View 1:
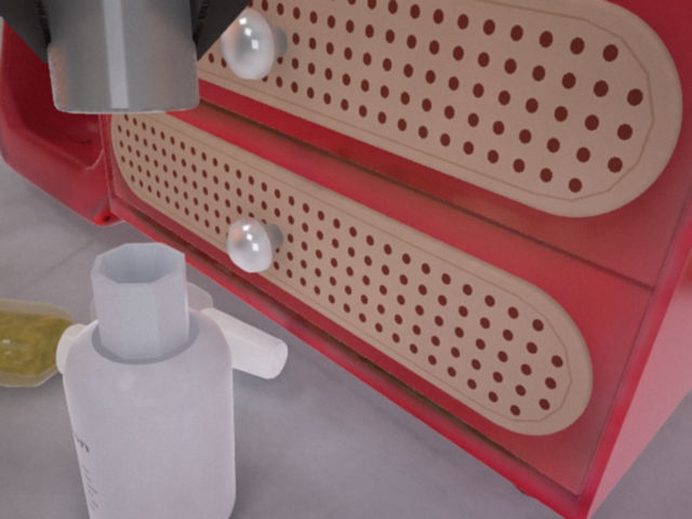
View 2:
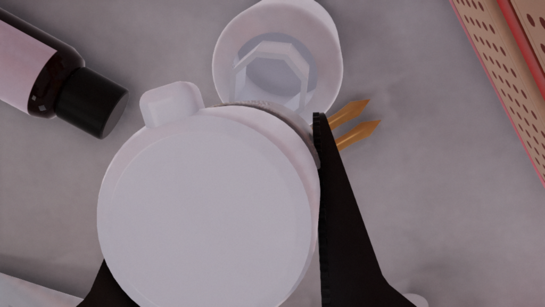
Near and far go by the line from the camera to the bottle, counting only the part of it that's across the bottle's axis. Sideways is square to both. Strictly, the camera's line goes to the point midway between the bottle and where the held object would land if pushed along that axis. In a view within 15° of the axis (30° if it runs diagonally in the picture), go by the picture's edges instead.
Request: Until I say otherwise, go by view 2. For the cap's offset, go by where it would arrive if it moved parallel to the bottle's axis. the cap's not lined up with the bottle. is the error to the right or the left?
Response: to the right
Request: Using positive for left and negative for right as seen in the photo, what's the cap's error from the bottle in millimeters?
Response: -3.8 mm
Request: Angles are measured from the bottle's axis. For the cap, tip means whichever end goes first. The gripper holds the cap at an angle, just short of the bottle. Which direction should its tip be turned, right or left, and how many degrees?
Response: Left, 5 degrees
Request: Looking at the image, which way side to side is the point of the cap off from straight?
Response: Right
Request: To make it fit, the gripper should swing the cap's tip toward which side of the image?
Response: Left
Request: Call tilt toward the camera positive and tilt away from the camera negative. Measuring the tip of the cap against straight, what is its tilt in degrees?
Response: -12°
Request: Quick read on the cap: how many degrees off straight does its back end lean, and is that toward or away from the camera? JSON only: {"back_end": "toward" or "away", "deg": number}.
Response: {"back_end": "toward", "deg": 12}
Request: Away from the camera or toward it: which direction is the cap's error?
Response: Away from the camera.
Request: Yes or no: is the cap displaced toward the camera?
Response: No
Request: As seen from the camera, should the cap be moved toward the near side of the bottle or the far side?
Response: near
